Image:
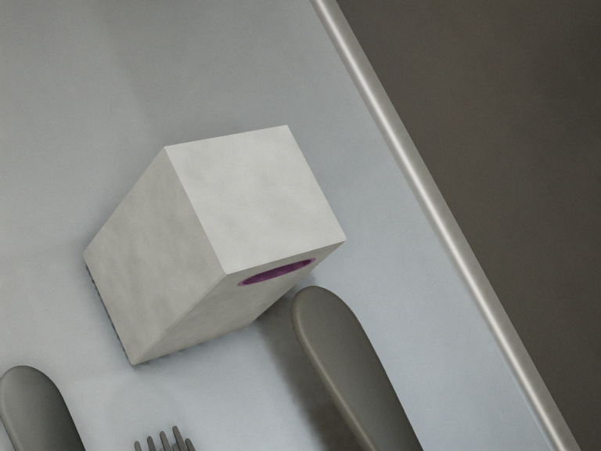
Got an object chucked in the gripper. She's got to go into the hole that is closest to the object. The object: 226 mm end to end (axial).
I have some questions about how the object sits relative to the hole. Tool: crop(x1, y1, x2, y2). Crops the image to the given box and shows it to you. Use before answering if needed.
crop(170, 151, 470, 451)
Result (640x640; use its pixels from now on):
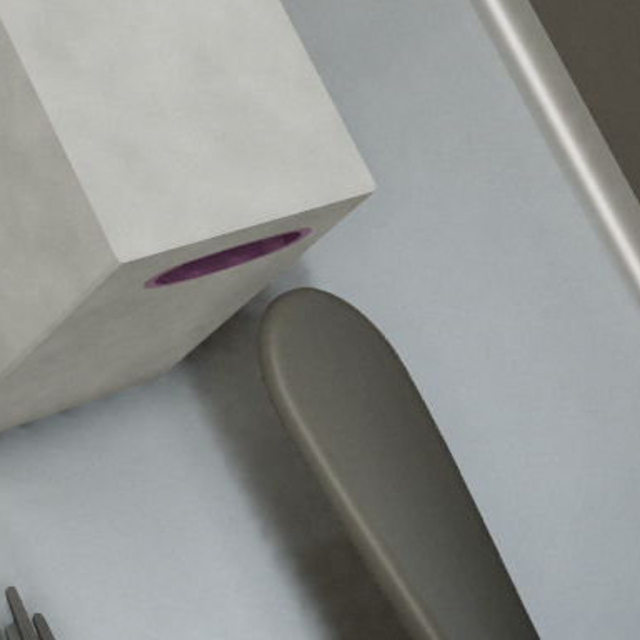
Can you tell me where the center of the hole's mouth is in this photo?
(228, 258)
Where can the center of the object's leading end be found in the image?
(287, 291)
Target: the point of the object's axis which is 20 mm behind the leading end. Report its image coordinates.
(367, 443)
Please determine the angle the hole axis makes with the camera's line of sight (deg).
77
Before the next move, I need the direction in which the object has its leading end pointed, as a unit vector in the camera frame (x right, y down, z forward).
[-0.46, -0.86, 0.24]
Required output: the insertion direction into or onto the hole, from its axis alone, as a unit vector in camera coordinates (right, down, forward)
[-0.44, -0.86, 0.25]
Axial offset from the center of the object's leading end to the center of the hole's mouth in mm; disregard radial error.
6.6 mm
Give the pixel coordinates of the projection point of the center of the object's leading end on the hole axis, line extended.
(253, 308)
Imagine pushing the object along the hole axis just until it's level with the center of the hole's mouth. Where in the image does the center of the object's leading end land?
(262, 241)
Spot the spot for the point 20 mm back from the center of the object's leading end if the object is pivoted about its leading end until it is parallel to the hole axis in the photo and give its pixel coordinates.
(364, 444)
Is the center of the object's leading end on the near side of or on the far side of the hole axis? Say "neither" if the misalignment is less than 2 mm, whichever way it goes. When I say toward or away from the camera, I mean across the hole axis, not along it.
neither
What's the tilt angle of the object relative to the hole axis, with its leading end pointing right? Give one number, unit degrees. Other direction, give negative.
-1
